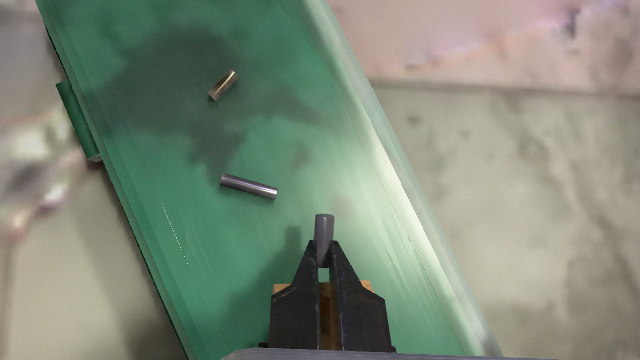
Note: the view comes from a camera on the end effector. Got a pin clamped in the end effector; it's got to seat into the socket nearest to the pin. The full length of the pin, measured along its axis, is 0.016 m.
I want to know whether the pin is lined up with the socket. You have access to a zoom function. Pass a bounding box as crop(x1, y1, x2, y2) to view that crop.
crop(230, 180, 390, 340)
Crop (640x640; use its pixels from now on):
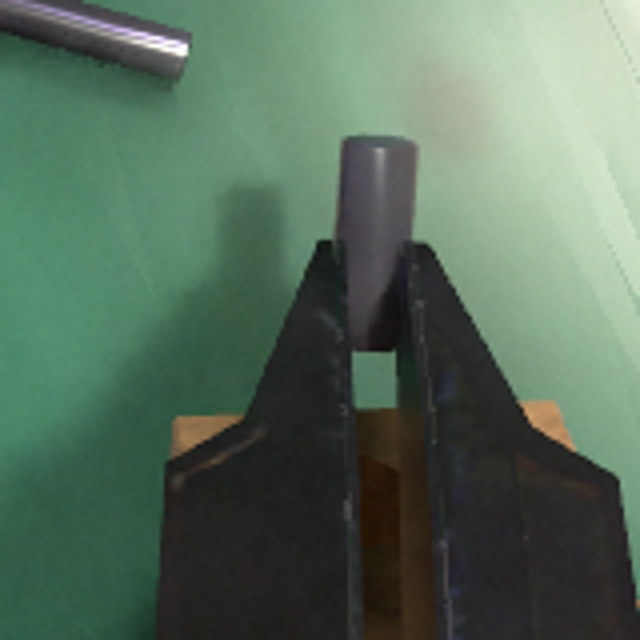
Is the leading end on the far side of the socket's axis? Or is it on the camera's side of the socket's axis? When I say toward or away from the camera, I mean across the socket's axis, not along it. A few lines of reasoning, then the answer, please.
Leading end at (366, 343), socket at (348, 500)
Gap along the axis ≈ 8.3 mm
Pushed straight in, it lands at (357, 434)
Its miss has a component of 66.7 px away from the camera
Scale that way ≈ 8.18 px/mm
Offset = 66.7 / 8.18 = 8.2 mm
So: far side
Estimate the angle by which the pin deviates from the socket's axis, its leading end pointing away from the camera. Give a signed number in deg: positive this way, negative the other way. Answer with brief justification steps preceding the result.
If it were straight, the pin would be seen about 56° from end-on
It's seen about 73° from end-on
Its rear end leans 73 - 56 = 17° away from the camera, so its leading end points towards the camera
So: -17
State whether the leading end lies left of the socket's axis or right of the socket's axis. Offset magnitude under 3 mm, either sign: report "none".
none
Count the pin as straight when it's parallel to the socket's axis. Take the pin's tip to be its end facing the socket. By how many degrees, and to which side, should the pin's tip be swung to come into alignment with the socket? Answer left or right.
2 degrees, left
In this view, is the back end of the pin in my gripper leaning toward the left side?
Yes
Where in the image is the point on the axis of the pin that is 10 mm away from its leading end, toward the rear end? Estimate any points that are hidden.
(375, 213)
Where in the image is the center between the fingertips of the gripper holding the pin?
(369, 246)
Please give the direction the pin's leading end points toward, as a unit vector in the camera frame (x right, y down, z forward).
[-0.06, 0.99, 0.16]
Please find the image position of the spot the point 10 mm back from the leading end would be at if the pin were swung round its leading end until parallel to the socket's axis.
(377, 229)
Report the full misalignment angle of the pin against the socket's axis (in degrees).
18
